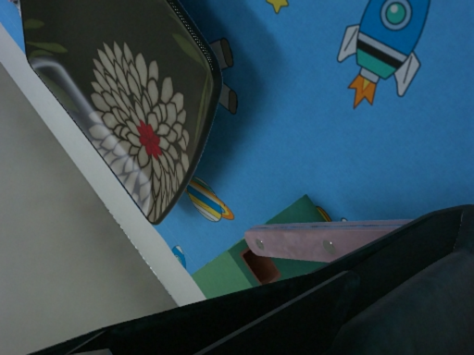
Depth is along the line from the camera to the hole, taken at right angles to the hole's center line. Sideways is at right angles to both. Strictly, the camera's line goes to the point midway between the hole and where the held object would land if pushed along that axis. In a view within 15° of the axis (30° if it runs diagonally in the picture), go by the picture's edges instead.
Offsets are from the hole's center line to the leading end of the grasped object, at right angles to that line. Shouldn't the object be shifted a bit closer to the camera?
No

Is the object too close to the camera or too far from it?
Too close

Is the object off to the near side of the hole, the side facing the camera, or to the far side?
near

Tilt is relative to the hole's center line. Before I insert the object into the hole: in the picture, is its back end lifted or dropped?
Dropped

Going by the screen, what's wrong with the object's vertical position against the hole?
It's high

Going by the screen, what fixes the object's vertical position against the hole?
Bring it lower
